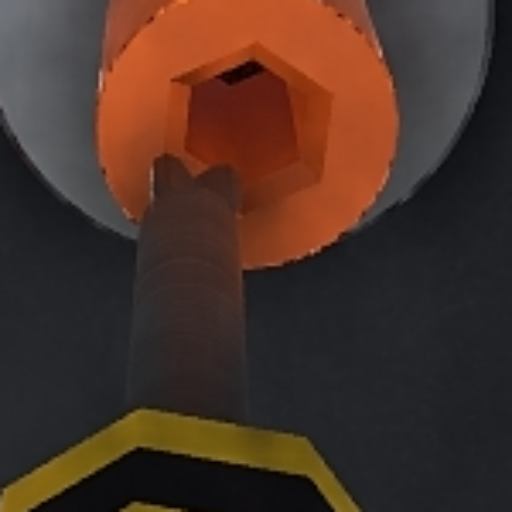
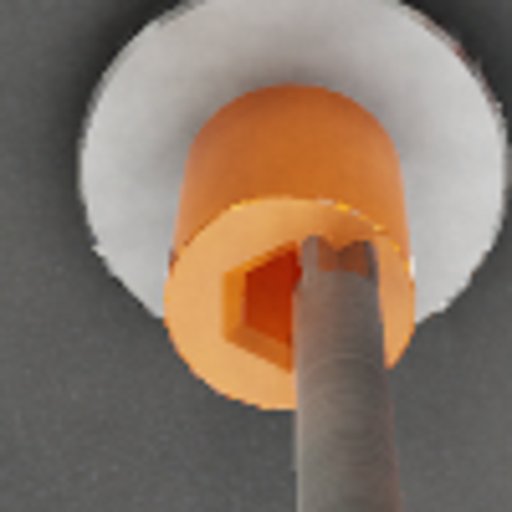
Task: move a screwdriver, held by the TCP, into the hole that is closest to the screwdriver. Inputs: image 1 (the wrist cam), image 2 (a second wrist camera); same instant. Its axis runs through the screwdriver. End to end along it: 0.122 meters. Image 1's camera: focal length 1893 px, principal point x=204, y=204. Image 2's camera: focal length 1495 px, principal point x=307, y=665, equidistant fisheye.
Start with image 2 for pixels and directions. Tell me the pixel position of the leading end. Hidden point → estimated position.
x=334, y=261

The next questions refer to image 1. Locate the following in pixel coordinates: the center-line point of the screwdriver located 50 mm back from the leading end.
x=185, y=463

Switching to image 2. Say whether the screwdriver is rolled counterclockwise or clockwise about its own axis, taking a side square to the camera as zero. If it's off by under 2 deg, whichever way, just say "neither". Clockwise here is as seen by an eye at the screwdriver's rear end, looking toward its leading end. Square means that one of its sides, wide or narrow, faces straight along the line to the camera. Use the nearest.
clockwise

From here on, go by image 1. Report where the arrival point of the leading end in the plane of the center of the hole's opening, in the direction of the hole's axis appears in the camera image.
x=190, y=190

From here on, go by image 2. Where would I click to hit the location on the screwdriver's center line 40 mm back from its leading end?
x=348, y=485

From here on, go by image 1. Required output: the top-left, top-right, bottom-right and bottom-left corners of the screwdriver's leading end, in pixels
x=158, y=146, x=238, y=161, x=221, y=234, x=143, y=220

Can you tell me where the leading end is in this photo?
x=190, y=191

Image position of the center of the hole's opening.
x=247, y=131

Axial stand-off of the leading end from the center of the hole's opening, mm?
0.3 mm

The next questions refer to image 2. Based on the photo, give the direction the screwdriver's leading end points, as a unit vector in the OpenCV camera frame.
[-0.01, -0.70, 0.71]

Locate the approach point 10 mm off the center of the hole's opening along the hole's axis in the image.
x=289, y=356

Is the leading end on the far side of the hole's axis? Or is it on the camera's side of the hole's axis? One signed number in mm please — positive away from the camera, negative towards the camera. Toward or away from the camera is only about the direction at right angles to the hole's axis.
-6.1

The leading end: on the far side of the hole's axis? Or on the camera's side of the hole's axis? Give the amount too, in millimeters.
camera's side, 6.1 mm

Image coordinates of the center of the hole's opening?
x=290, y=308

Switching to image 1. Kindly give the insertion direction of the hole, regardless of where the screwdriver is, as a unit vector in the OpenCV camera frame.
[-0.02, -0.38, 0.92]

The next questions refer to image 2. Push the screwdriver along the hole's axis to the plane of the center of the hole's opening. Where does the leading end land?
x=334, y=260

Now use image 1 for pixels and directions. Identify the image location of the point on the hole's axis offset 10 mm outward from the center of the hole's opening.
x=251, y=170

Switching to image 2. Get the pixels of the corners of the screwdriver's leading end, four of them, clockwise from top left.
x=304, y=227, x=374, y=235, x=363, y=294, x=295, y=287

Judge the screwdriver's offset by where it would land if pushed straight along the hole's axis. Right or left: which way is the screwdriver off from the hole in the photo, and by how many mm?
Right, 4.9 mm

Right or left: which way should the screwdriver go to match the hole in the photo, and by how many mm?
Left, 4.9 mm

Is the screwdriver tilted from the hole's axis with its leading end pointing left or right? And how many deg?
left, 1 deg

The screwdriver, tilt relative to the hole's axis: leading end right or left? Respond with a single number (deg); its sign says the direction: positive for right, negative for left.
-1
